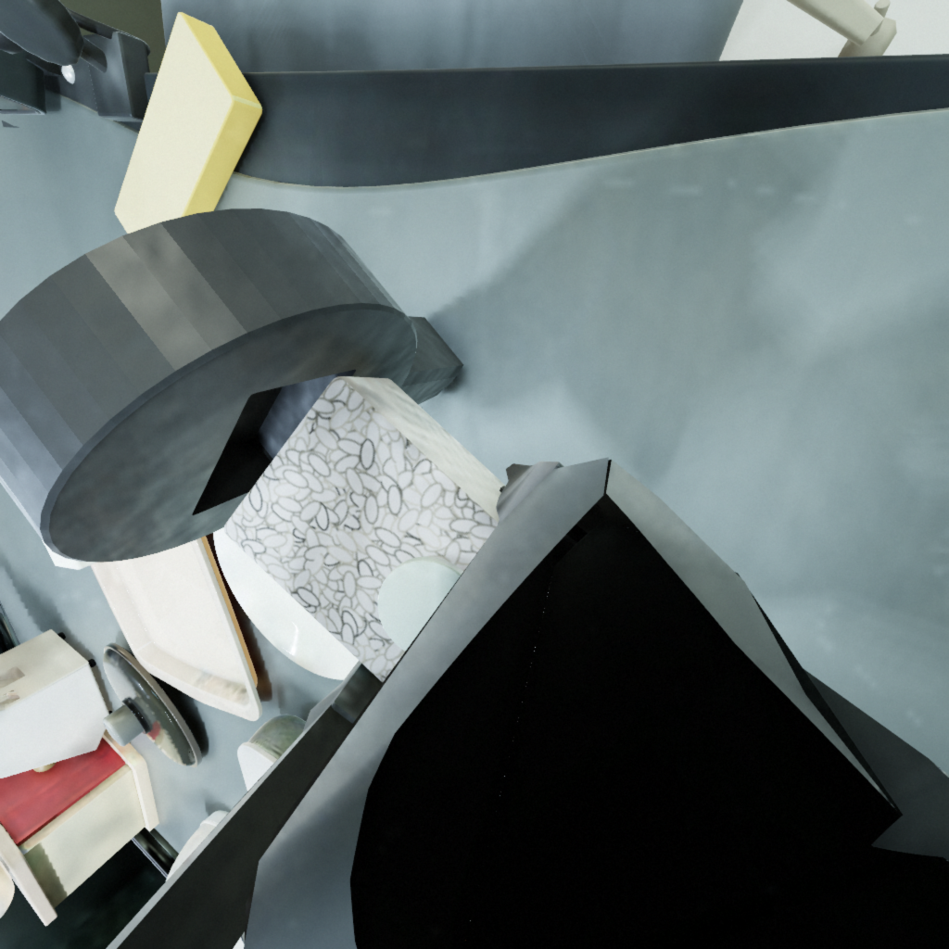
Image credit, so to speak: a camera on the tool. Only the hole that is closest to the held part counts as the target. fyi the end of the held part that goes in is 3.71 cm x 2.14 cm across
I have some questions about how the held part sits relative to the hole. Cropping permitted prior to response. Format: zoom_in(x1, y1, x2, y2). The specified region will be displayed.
zoom_in(0, 190, 500, 690)
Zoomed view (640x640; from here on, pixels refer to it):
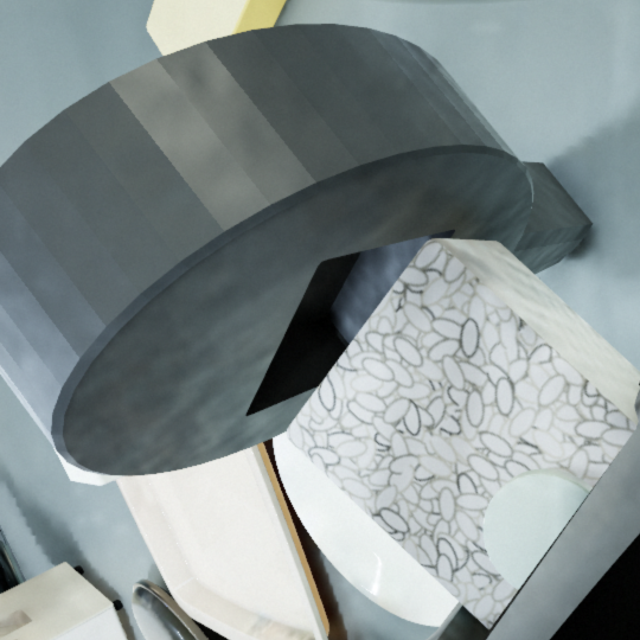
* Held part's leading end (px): [393, 330]
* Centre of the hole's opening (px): [347, 326]
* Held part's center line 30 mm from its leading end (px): [539, 466]
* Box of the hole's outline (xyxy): [244, 228, 456, 417]
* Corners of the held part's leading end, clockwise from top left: [429, 232], [494, 236], [368, 399], [279, 435]
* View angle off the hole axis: 70°
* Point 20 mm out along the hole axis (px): [428, 430]
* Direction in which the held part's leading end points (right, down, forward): [-0.73, -0.68, 0.03]
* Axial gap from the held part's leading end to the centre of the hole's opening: 4.7 mm
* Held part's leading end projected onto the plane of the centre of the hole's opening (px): [374, 305]
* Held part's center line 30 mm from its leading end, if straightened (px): [517, 487]
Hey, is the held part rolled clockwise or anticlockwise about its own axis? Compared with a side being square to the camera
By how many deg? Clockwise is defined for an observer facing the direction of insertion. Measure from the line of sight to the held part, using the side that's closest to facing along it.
Anticlockwise, 27°
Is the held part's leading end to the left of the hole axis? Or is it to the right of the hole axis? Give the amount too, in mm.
Right, 4.9 mm
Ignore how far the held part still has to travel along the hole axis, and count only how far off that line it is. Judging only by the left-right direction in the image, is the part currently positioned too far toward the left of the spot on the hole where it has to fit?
No
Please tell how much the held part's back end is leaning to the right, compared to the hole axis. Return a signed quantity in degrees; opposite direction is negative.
8
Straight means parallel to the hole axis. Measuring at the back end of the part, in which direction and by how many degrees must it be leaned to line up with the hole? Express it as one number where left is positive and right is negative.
+8°
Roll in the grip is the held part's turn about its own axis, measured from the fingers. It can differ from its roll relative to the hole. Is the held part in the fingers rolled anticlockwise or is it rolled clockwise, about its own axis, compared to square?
Clockwise
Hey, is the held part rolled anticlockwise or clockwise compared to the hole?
Clockwise
